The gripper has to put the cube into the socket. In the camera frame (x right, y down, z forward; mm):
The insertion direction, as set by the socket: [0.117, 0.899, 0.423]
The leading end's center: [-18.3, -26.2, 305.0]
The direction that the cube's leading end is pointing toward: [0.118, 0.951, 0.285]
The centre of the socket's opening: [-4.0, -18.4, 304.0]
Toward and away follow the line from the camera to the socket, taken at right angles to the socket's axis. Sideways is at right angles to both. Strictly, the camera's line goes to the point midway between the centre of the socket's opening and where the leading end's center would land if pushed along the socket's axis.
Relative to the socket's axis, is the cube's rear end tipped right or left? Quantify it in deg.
1 degree right
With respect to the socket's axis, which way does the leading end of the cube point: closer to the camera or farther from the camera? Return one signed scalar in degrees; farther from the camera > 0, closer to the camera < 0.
-8
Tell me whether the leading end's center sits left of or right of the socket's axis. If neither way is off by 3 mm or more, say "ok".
left
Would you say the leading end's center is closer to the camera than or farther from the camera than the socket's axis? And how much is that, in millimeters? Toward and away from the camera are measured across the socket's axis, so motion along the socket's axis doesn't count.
5 mm farther
